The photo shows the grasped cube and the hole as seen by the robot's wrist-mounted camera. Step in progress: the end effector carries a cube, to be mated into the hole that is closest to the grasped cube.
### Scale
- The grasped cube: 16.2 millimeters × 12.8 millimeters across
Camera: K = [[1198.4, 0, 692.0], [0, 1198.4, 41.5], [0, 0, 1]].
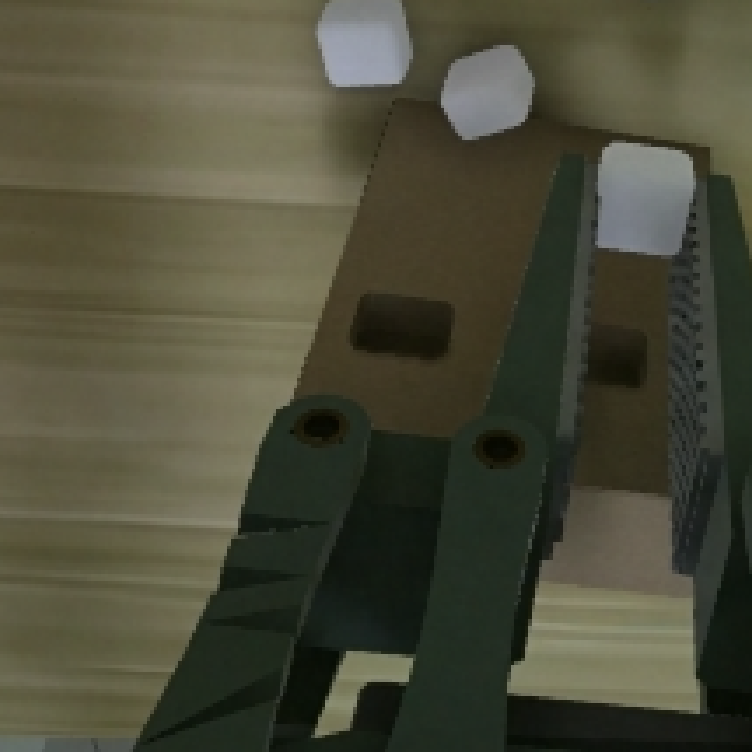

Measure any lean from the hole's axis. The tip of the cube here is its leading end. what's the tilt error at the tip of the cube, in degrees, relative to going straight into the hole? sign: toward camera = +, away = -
+9°
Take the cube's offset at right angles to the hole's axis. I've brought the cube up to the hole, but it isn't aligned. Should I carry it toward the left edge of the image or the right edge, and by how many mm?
The left edge, 1 mm
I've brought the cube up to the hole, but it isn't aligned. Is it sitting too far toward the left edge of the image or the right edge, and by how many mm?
The right edge, 1 mm
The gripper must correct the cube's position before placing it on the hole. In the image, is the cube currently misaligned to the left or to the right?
To the right
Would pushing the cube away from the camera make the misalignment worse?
Yes
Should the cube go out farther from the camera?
No
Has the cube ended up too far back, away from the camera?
Yes
